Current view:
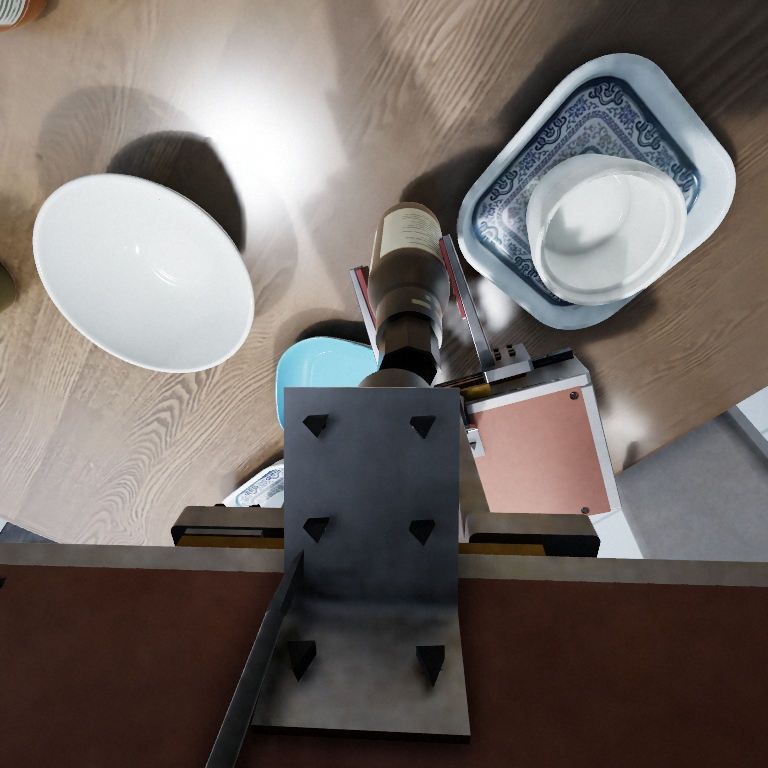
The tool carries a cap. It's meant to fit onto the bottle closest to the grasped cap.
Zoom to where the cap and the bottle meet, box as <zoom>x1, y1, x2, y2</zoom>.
<zoom>310, 330, 460, 480</zoom>
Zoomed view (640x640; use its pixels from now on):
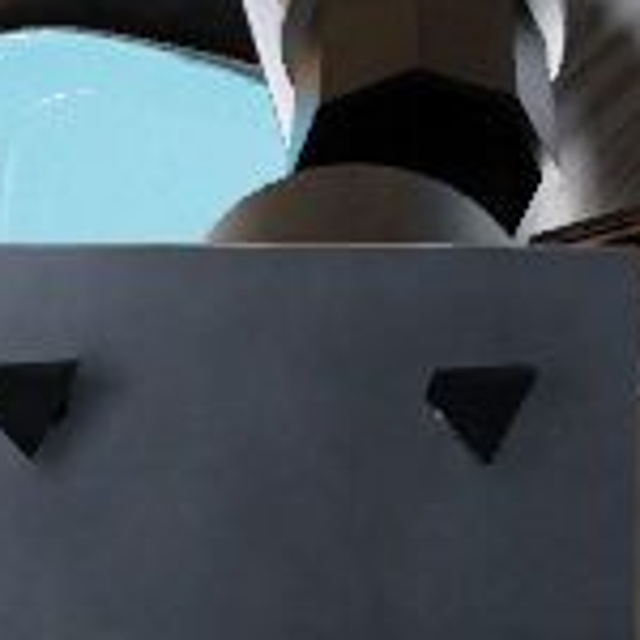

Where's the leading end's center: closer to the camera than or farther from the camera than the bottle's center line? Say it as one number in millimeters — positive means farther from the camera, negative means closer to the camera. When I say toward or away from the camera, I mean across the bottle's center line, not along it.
2

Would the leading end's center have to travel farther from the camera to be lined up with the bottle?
No

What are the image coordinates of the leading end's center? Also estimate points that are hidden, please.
(357, 320)

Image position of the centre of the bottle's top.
(422, 180)

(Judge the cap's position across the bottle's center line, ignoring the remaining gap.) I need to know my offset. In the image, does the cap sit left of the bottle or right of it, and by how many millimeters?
Left of it, 6 mm

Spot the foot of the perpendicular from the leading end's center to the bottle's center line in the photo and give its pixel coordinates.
(423, 304)

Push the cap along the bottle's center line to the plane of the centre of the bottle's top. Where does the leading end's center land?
(361, 196)

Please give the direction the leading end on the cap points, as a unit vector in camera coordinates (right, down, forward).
[0.05, -0.50, 0.87]

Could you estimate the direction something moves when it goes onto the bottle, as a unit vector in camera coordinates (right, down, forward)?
[0.04, -0.61, 0.79]

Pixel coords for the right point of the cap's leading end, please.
(535, 323)

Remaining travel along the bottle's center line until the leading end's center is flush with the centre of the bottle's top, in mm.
18 mm

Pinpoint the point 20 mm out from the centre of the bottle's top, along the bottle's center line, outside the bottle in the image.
(423, 317)

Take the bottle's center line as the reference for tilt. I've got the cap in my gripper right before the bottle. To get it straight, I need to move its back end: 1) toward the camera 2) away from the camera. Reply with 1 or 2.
2

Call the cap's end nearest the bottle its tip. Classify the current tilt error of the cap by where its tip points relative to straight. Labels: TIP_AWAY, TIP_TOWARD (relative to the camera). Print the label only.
TIP_AWAY

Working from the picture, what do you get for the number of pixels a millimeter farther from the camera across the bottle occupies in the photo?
8.5

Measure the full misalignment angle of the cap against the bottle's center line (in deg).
8°
